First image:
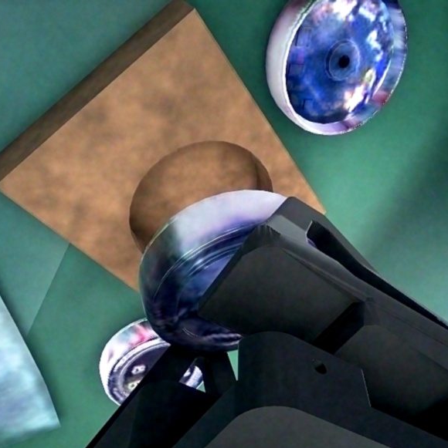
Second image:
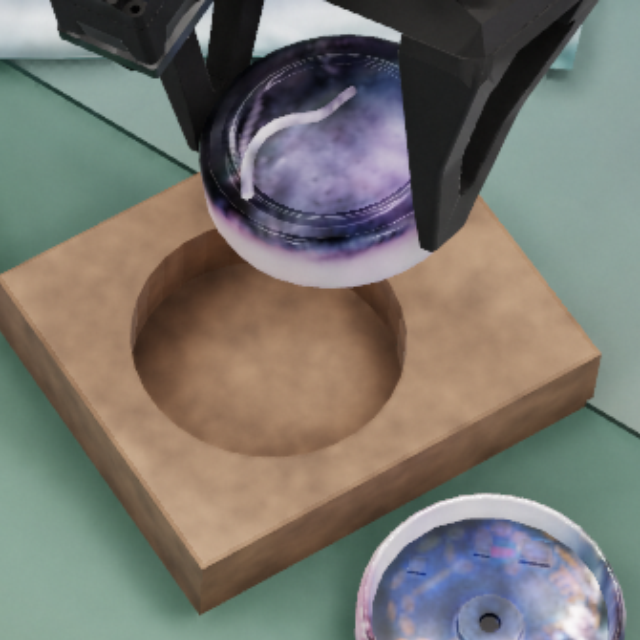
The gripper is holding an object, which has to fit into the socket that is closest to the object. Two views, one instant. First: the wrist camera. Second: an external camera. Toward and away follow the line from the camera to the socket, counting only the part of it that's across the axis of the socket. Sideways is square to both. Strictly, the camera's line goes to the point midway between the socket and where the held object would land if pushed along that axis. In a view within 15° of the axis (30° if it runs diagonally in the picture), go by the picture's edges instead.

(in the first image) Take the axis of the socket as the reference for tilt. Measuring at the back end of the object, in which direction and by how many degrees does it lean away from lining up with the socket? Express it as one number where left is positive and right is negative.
+8°

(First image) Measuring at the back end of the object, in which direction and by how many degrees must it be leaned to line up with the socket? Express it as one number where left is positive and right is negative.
-8°

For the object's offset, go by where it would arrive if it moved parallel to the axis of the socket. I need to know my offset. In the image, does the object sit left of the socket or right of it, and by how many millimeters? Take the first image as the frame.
Left of it, 2 mm

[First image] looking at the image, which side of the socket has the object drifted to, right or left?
left

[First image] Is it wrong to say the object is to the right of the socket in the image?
Yes

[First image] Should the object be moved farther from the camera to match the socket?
Yes

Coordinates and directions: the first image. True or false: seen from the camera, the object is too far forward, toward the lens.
True

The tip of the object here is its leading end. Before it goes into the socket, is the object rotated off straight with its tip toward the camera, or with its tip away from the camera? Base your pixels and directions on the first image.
It's rotated with its tip toward the camera.

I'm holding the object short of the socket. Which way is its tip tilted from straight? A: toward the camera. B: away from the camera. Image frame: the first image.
A
